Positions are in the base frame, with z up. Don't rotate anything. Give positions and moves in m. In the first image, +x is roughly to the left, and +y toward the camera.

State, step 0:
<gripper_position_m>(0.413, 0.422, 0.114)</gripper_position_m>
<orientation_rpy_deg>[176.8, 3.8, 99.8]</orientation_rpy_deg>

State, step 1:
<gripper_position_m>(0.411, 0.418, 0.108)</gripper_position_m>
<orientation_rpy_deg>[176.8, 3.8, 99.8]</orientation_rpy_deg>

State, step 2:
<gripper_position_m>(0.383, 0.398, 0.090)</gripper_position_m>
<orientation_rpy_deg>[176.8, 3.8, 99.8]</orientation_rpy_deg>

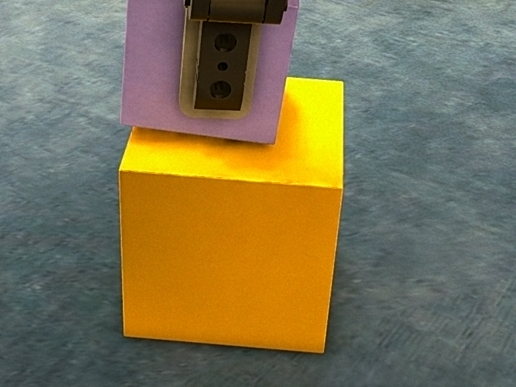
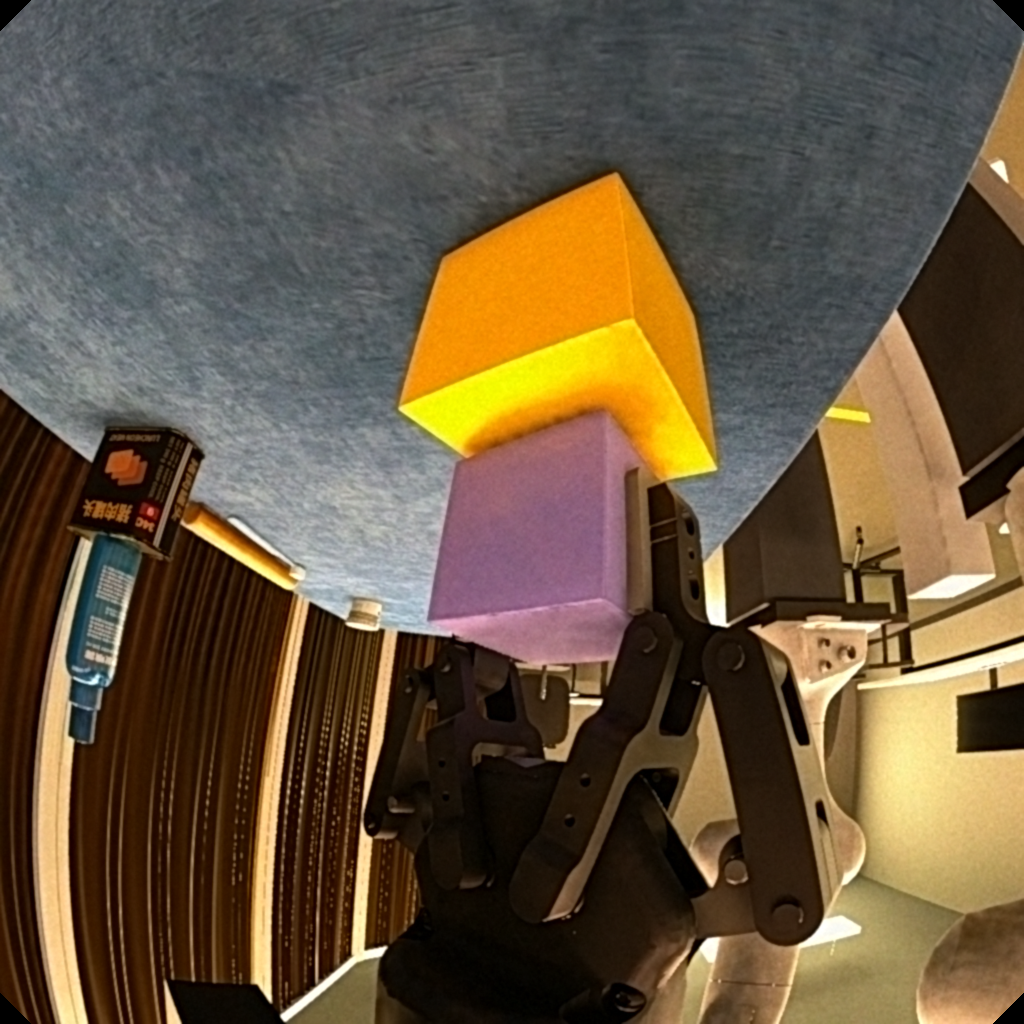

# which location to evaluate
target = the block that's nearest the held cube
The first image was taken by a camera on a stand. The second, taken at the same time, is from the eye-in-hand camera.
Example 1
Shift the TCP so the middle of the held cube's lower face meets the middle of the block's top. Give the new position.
(0.370, 0.405, 0.084)
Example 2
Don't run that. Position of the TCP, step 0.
(0.413, 0.422, 0.114)
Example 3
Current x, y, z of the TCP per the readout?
(0.383, 0.398, 0.090)
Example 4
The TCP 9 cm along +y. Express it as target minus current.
(0.000, 0.090, 0.000)
